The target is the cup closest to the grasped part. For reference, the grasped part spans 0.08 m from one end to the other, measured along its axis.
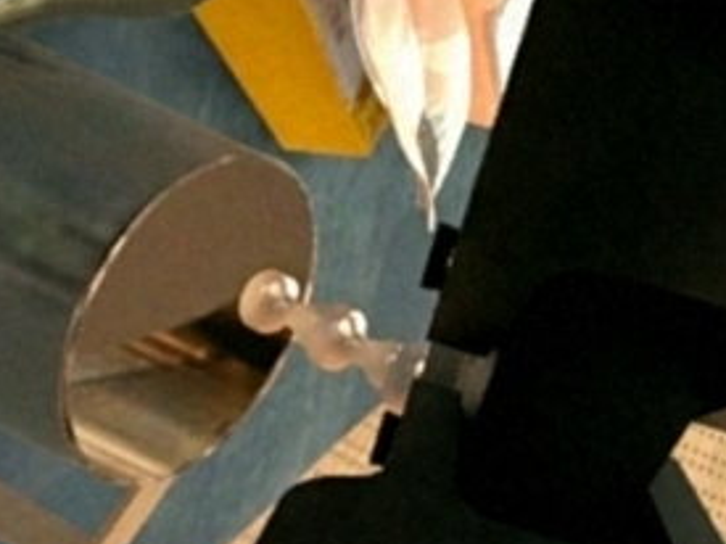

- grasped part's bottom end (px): [260, 296]
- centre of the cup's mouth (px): [215, 324]
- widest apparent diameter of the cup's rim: 349 px
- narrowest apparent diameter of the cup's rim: 195 px
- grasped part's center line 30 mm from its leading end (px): [390, 365]
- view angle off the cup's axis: 58°
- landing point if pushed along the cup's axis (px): [235, 285]
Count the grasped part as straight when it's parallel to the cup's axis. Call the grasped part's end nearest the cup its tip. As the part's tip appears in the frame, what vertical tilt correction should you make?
Tip tilted down
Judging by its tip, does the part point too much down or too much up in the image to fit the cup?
up
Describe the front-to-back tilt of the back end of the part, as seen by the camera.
Leaning toward the camera
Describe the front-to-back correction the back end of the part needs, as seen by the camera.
Leaning away from the camera
